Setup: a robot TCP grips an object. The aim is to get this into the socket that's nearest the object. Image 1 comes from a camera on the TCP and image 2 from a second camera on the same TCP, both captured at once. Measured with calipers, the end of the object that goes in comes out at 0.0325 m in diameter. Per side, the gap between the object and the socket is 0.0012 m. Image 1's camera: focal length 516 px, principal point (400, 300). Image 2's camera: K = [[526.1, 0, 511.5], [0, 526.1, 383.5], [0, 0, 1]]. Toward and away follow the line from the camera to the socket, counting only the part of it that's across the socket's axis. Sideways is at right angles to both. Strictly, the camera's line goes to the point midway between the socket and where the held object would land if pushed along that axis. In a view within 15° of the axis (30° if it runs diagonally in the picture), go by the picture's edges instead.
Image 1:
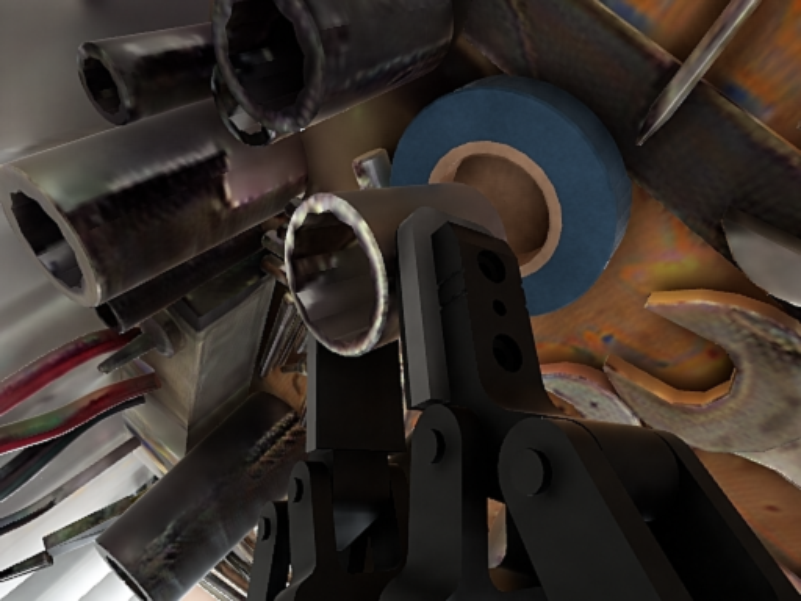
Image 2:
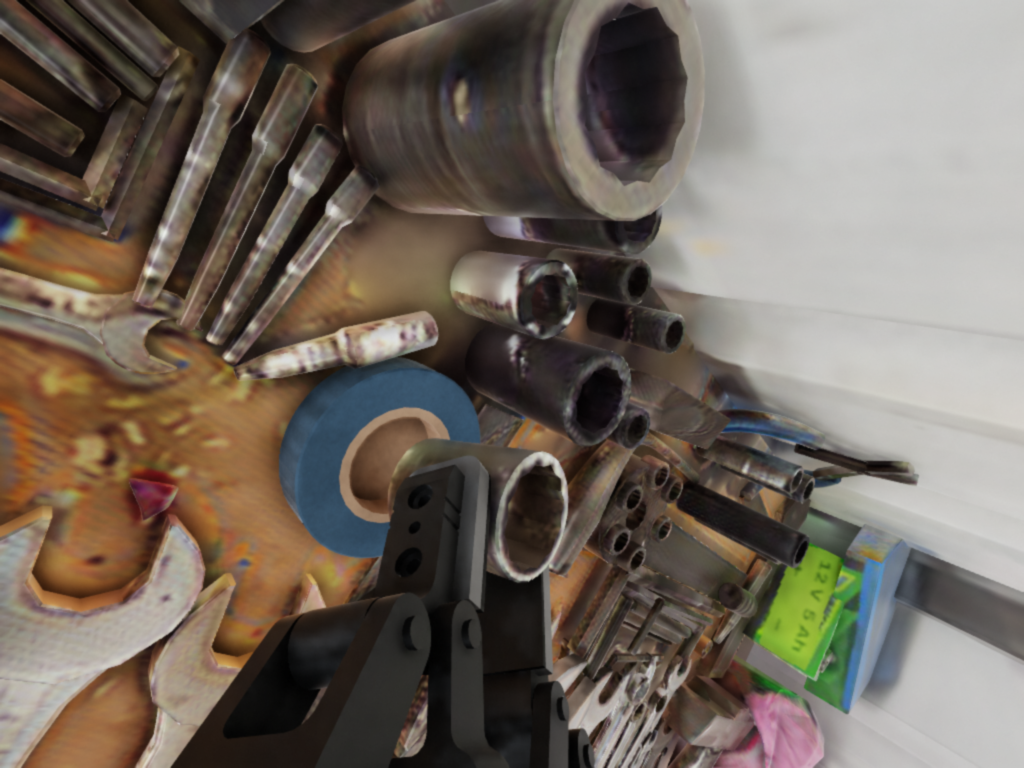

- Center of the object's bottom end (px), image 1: (455, 246)
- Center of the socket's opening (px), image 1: (488, 215)
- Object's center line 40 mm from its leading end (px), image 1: (330, 277)
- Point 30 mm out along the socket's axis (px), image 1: (435, 262)
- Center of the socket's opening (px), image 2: (399, 466)
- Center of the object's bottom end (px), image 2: (428, 489)
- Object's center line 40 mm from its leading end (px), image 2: (535, 516)
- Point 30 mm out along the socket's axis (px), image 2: (447, 505)
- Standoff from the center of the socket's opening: 19 mm
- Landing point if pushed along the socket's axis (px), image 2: (398, 465)
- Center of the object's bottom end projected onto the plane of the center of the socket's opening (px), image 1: (488, 216)
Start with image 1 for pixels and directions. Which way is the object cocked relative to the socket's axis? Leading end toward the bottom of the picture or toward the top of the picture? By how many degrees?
Down, 17.8°
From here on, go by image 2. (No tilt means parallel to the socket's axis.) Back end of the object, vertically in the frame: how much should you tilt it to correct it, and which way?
17.8°, down
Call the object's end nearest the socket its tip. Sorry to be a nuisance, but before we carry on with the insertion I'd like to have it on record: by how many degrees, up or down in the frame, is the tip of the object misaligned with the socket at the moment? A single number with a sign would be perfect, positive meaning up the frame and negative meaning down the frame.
-17.8°
